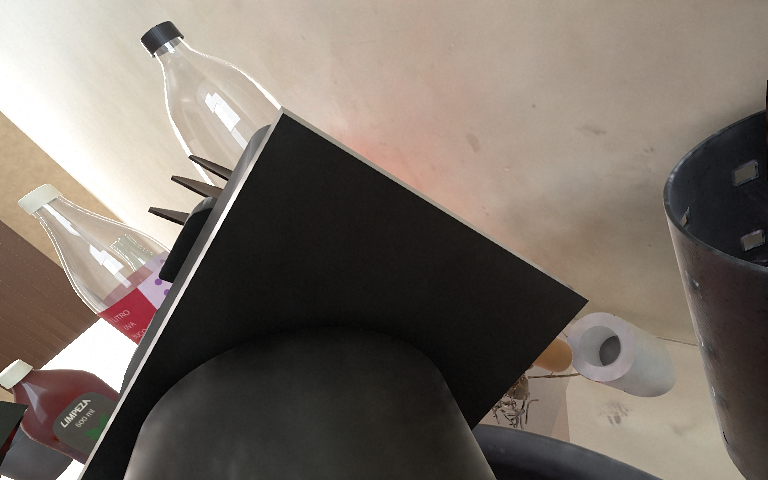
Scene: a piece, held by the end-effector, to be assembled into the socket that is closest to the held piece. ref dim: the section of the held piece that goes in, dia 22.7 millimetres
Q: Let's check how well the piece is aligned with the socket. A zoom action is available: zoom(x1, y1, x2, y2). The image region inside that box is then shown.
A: zoom(510, 280, 660, 430)
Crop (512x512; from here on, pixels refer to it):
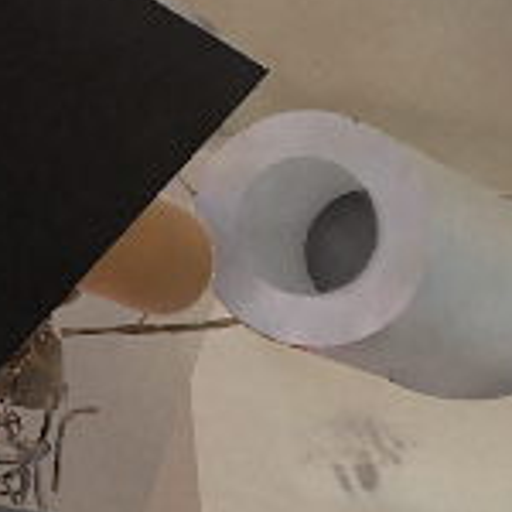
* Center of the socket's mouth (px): [303, 225]
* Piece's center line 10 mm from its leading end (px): [136, 247]
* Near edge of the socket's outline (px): [375, 251]
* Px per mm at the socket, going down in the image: 5.3
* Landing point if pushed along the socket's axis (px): [211, 277]
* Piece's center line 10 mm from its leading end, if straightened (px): [137, 250]
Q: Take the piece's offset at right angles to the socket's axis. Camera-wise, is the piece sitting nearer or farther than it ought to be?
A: farther
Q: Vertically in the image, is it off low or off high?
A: Low
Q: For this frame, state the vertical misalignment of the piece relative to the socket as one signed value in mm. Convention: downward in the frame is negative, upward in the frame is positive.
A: -16 mm
